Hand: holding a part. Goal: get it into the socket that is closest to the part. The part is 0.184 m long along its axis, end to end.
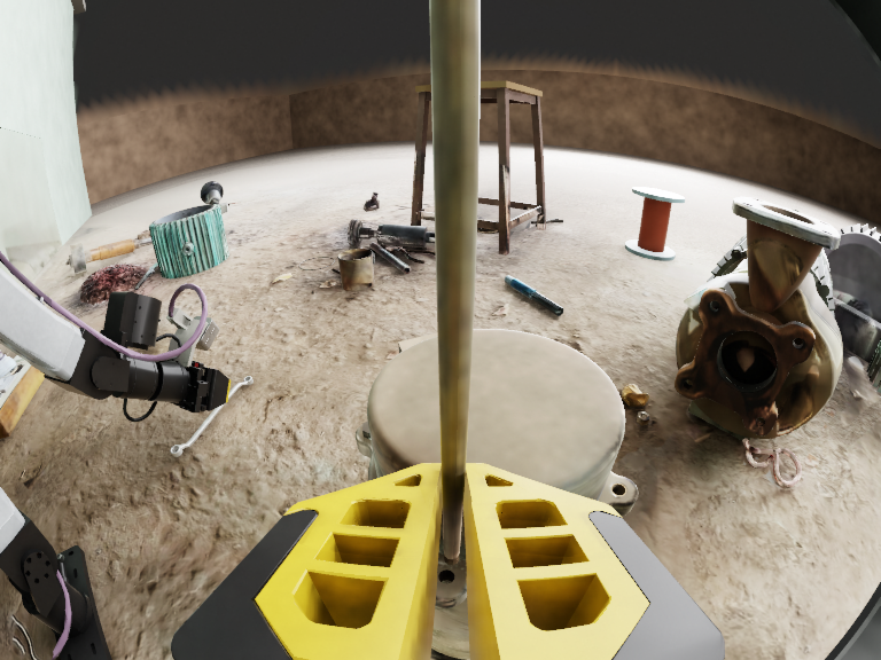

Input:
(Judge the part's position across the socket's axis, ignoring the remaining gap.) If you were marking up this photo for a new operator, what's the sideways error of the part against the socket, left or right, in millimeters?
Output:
Right, 1.8 mm

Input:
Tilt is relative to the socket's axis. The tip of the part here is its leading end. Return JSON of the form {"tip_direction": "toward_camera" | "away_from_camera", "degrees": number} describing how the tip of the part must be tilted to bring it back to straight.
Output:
{"tip_direction": "toward_camera", "degrees": 8}

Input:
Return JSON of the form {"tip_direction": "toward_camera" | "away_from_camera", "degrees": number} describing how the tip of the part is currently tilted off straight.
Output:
{"tip_direction": "away_from_camera", "degrees": 8}

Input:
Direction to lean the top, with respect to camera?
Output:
Away from the camera.

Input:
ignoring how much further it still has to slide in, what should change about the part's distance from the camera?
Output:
make it closer

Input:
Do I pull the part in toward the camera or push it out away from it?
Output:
Pull it in toward the camera, 3.6 mm.

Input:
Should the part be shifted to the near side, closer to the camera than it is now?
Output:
Yes
